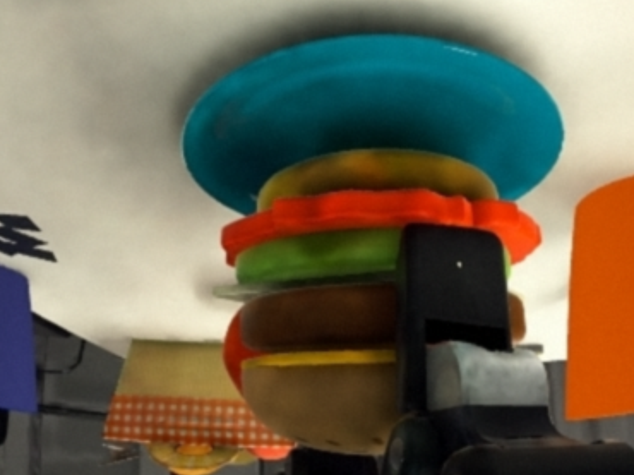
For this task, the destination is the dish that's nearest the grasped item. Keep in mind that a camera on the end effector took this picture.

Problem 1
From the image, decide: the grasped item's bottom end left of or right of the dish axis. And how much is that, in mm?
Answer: 0 mm

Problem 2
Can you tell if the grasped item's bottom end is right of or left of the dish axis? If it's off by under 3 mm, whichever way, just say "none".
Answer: none

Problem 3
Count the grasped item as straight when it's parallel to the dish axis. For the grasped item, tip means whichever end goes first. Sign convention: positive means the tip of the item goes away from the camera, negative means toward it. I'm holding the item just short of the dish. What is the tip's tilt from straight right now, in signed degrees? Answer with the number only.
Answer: -4

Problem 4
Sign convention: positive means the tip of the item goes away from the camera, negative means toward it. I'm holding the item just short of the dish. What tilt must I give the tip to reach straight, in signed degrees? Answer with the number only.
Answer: 4

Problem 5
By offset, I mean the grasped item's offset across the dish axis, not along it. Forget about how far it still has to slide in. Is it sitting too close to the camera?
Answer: No

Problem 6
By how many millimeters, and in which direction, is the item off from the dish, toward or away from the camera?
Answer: 4 mm away from the camera
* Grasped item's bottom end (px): (378, 192)
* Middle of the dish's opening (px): (375, 169)
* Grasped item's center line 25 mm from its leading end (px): (380, 287)
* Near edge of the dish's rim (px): (369, 54)
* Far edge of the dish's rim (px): (378, 231)
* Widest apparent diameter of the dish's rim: 344 px
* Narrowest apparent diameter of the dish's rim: 175 px
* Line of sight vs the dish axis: 62°
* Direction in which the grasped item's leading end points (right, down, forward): [-0.02, -0.95, 0.32]
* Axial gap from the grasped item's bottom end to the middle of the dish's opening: 5 mm
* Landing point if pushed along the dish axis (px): (377, 176)
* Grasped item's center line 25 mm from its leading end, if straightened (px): (382, 285)
